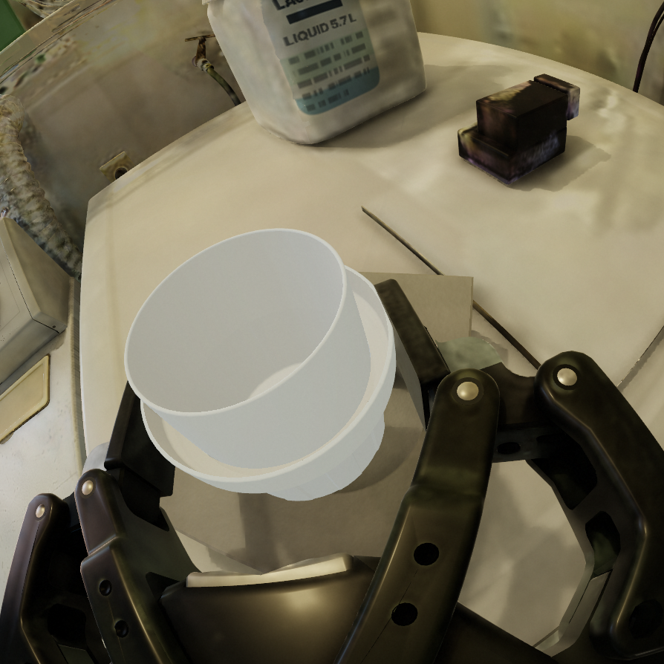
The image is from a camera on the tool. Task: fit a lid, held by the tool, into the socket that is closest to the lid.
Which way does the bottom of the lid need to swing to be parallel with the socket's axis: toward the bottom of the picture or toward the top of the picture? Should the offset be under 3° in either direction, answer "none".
up

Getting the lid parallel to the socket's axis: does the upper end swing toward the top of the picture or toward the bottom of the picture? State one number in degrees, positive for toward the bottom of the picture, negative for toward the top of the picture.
6.8

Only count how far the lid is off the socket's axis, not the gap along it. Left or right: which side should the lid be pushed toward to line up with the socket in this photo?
right

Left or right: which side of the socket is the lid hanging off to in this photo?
left

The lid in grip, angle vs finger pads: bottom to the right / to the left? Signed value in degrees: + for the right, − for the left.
-0.5

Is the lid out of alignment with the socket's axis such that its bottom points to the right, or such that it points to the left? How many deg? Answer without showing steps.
1.1° left

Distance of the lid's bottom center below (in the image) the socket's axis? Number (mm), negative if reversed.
8

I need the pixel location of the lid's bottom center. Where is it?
(305, 424)

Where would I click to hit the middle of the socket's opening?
(336, 405)

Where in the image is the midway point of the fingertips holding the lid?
(264, 331)

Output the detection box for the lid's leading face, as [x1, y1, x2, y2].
[233, 360, 384, 501]

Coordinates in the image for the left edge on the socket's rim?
(255, 416)

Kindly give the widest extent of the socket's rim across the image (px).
176

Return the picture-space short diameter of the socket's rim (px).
157

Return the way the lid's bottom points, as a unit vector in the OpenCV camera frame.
[0.32, 0.67, 0.67]

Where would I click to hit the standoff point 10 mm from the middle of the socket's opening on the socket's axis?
(330, 395)

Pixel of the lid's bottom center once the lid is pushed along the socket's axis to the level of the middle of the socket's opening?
(309, 429)

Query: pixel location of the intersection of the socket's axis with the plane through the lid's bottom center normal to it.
(333, 400)
